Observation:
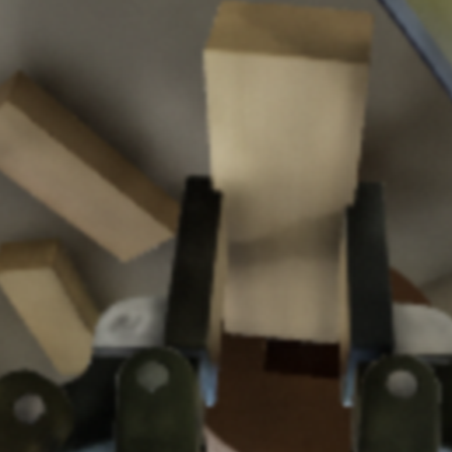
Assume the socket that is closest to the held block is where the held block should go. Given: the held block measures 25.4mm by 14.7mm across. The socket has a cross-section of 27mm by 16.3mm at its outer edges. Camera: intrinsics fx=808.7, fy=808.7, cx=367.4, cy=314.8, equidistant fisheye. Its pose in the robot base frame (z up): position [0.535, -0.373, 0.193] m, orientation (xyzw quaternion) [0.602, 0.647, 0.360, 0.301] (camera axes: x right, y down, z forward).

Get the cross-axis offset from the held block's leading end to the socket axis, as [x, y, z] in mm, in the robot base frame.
[0.6, 9.8, -3.4]
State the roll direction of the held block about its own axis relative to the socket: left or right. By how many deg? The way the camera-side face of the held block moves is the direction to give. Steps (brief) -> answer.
Across its leading end, its midline runs from [229, 307] to [340, 318]
Matched to the socket, that would run from [229, 308] to [340, 316]
So it's rolled about 2° left
Final answer: 2° left
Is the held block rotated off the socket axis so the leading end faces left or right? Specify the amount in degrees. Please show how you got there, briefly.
Leading end at [284, 312]
50 mm back along its center line: [288, 150]
If it were straight, that would be at [307, 155]
The difference has a component of 19.8 px left
At about 5.58 px/mm, that's 19.8 / 5.58 = 3.5 mm
Its rear end leans asin(3.5 / 50) = 4° that way, so its leading end points right
Final answer: 4° right
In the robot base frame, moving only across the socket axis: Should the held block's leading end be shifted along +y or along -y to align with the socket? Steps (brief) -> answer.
Move right ≈ 9.3 mm, along [0.06, 0.99, 0.14]
Move farther from the camera ≈ 4.8 mm, along [0.01, 0.14, -0.99]
y: 9.3 × 0.99 + 4.8 × 0.14 = 9.9 mm
Final answer: +y
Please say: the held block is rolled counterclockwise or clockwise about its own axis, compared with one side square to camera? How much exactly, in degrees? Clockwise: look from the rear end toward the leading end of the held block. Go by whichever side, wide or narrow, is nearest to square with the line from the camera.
6° clockwise
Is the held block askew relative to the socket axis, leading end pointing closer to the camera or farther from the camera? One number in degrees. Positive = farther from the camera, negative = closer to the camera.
-1
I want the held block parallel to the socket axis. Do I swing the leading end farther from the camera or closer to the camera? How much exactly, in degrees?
1° farther
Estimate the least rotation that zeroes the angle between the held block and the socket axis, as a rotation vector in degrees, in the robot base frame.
[0, 1, -4]
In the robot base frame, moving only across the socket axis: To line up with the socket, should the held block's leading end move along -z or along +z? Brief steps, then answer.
Move right ≈ 9.3 mm, along [0.06, 0.99, 0.14]
Move farther from the camera ≈ 4.8 mm, along [0.01, 0.14, -0.99]
z: 9.3 × 0.14 + 4.8 × -0.99 = -3.4 mm
Final answer: -z
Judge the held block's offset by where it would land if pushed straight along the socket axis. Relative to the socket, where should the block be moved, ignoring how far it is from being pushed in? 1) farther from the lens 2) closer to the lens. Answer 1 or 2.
1
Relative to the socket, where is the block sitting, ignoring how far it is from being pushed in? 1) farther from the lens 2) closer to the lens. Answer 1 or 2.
2
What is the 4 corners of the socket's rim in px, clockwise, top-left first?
[267, 316], [371, 328], [370, 383], [261, 371]
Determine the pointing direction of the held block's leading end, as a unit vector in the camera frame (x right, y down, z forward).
[-0.09, 0.58, 0.81]
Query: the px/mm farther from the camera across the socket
3.4
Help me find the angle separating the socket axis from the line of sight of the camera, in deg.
32
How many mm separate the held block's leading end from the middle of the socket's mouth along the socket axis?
20.4 mm
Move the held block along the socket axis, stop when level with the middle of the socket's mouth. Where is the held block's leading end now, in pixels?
[278, 359]
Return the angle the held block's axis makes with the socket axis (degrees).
4
